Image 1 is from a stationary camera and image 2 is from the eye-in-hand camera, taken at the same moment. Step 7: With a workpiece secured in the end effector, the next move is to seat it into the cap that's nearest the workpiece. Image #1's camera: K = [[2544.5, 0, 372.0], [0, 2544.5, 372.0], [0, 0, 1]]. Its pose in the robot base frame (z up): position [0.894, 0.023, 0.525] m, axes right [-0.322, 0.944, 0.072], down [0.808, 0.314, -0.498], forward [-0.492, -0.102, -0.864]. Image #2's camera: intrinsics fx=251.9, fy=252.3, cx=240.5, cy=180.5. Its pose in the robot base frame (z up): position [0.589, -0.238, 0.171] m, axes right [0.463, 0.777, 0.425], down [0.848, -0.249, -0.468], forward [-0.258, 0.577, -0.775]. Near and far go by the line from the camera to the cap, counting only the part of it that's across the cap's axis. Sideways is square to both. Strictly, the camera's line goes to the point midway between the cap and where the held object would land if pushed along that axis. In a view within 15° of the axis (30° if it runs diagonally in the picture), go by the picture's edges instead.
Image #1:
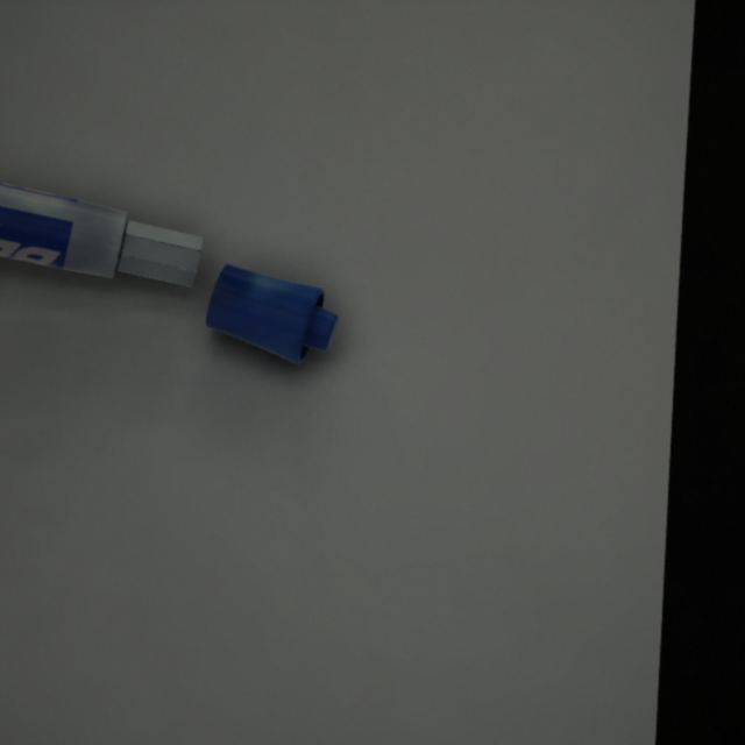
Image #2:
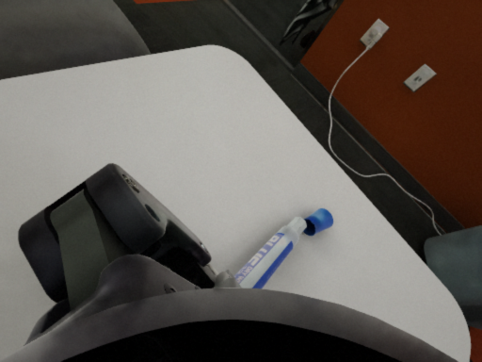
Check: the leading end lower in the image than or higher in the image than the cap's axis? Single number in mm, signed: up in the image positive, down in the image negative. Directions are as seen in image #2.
6.2
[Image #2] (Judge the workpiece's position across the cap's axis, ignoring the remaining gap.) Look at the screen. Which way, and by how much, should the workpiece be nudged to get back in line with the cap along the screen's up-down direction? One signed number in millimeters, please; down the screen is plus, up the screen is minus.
+6.2 mm
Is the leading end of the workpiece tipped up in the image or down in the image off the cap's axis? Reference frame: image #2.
up
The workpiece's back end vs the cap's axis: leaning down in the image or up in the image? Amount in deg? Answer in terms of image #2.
down, 12°
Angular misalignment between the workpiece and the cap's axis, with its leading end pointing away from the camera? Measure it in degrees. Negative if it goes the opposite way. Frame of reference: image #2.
9
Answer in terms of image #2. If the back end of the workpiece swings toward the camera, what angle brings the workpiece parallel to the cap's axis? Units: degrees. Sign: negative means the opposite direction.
-9
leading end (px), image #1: [197, 261]
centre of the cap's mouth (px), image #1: [217, 295]
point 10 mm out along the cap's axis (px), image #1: [178, 282]
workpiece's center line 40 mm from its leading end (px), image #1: [31, 225]
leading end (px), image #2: [299, 223]
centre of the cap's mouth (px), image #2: [308, 227]
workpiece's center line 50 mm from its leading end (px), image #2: [269, 257]
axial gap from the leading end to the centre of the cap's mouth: 7.6 mm
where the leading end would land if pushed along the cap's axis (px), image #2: [305, 220]
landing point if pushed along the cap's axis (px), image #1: [226, 271]
